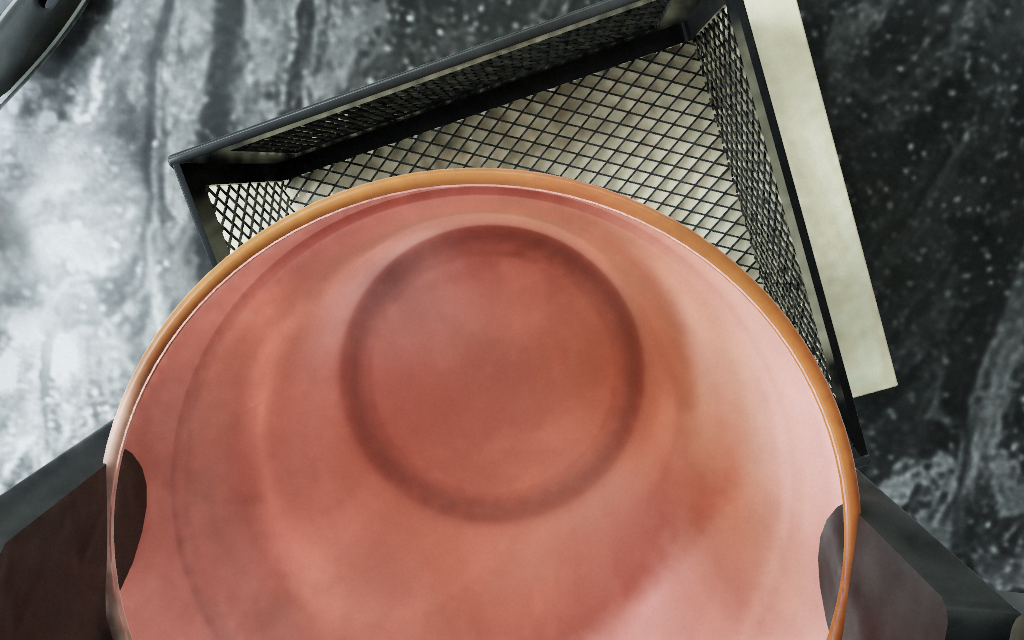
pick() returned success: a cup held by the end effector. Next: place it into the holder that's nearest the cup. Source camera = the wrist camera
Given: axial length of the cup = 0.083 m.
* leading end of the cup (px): (492, 374)
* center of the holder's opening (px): (521, 310)
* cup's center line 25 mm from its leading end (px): (489, 407)
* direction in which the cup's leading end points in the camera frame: [0.00, -0.15, 0.99]
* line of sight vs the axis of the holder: 10.2 degrees
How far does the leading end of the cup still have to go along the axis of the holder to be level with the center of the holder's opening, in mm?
Unclear from nearly end-on: probably 0 to 18 mm. A look from the side would help.
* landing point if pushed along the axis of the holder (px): (494, 369)
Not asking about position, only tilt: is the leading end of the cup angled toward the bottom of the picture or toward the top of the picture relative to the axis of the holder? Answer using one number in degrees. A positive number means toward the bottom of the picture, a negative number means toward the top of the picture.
1.5
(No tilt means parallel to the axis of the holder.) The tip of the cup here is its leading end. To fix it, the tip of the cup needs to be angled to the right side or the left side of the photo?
It needs to be angled to the right side.
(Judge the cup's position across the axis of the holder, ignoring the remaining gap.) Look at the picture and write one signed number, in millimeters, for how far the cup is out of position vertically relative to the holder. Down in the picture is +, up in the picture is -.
+11.8 mm
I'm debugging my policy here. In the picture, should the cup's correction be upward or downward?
Upward
